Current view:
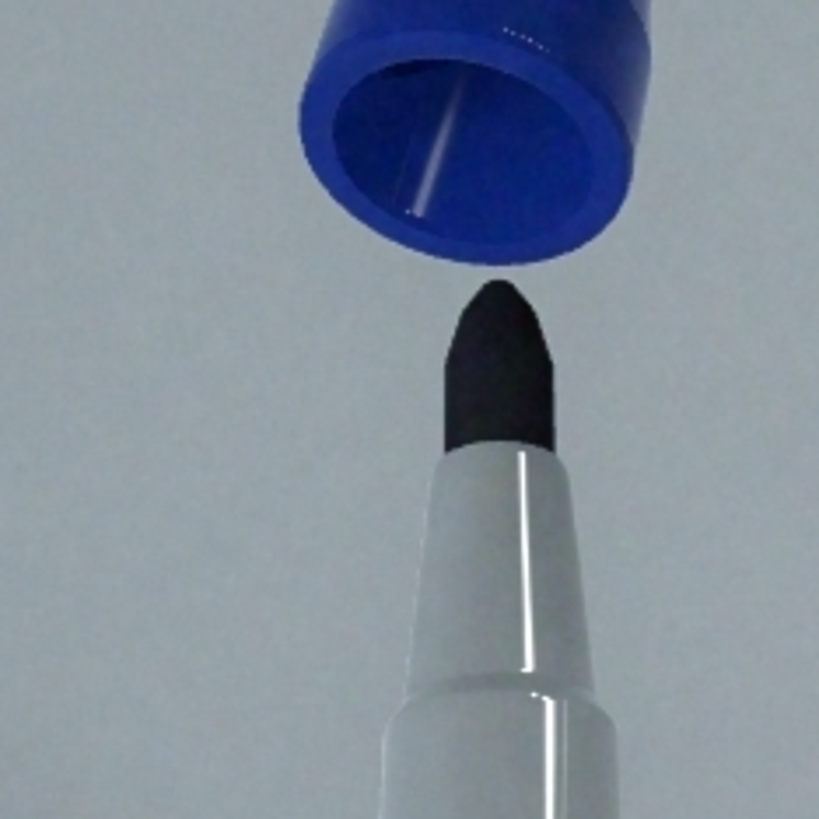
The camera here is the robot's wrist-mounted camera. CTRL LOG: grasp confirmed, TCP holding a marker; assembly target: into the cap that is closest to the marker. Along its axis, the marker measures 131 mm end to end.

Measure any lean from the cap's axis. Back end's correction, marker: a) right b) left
b
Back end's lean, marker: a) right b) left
a
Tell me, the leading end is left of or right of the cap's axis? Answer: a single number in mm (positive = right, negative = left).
3
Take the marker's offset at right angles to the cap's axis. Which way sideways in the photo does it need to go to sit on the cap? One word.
left
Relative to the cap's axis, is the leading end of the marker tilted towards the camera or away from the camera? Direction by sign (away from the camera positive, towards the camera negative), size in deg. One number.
-6
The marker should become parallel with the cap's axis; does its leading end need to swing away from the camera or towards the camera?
Away
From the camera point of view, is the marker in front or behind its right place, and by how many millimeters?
Behind, 4 mm
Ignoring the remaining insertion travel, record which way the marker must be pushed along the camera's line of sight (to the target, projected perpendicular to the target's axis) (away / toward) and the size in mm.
Toward, 4 mm
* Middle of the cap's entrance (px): (462,157)
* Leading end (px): (498,284)
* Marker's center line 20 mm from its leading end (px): (500,734)
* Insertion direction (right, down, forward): [0.21, -0.88, 0.43]
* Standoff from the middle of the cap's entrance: 3 mm
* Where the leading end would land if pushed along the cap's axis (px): (510,234)
